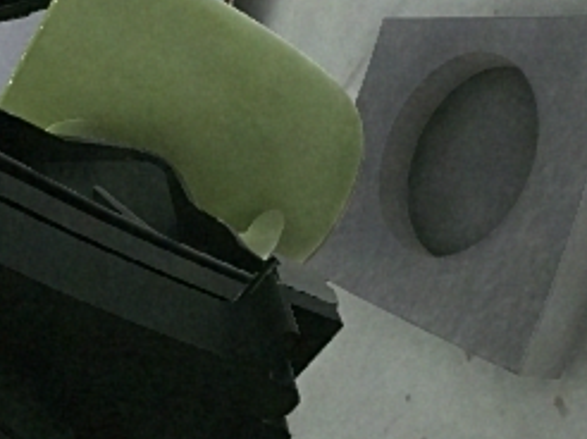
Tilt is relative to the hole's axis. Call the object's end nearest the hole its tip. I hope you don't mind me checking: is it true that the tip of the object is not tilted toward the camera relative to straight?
No
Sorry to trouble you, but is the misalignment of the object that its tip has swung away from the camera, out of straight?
No
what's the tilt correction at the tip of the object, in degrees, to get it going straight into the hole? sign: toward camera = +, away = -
-15°
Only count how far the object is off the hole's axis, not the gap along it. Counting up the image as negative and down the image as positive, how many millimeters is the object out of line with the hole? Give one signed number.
+29.4 mm
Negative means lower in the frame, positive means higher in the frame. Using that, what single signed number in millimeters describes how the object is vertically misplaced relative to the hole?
-29.4 mm
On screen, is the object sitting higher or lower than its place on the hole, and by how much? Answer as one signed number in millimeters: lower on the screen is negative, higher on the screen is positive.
-29.4 mm
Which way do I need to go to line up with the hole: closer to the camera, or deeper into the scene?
Closer to the camera.
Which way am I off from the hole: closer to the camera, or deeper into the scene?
Deeper into the scene.
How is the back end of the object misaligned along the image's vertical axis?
Tilted up
